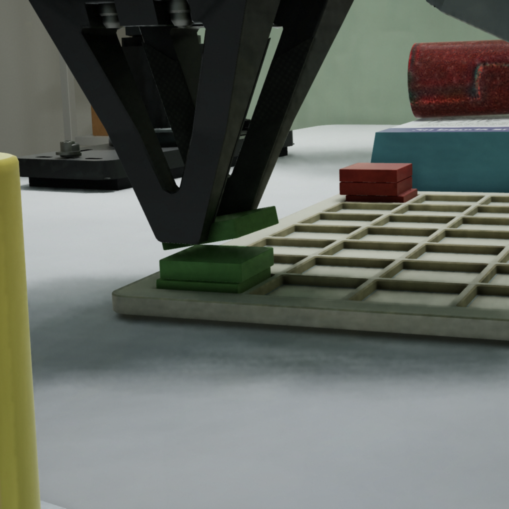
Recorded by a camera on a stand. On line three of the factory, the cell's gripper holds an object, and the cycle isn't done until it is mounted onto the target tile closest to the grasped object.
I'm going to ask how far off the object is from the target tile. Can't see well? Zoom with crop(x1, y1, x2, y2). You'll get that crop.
crop(140, 150, 330, 340)
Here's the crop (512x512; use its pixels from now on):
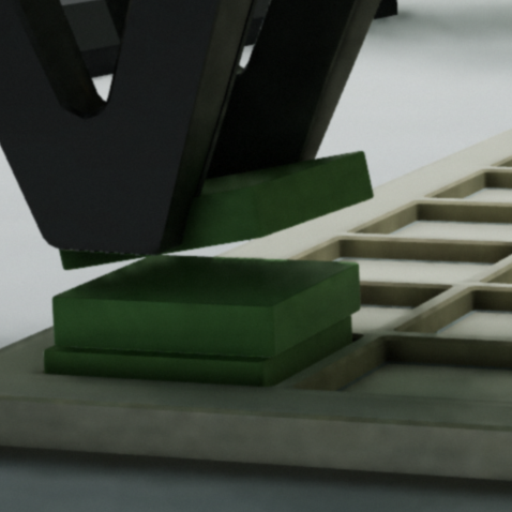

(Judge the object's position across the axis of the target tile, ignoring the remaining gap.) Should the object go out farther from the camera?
No

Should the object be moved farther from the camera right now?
No

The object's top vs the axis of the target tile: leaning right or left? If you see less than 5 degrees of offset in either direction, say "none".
left

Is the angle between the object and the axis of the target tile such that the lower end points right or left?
right

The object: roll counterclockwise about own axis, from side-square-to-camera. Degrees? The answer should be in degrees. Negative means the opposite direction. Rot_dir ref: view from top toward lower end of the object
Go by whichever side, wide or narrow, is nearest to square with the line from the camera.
-32.2

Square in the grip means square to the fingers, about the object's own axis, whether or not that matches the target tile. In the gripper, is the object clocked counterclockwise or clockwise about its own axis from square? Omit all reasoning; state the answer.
clockwise

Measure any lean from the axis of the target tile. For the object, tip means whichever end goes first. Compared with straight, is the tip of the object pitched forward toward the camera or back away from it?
The tip is pitched forward toward the camera.

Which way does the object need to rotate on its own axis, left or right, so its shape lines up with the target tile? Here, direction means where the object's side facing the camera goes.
right

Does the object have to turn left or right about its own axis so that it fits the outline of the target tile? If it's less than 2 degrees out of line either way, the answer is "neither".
right

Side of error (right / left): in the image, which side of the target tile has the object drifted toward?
Right

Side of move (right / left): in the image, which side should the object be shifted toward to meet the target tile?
Left
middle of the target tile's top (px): [208, 278]
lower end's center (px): [220, 234]
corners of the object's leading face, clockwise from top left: [61, 271], [184, 230], [376, 197], [261, 238]
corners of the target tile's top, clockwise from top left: [47, 296], [151, 253], [362, 261], [272, 306]
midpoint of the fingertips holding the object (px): [182, 226]
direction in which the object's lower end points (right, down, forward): [0.21, 0.97, 0.09]
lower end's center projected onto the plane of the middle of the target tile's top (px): [222, 273]
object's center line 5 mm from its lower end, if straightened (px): [219, 188]
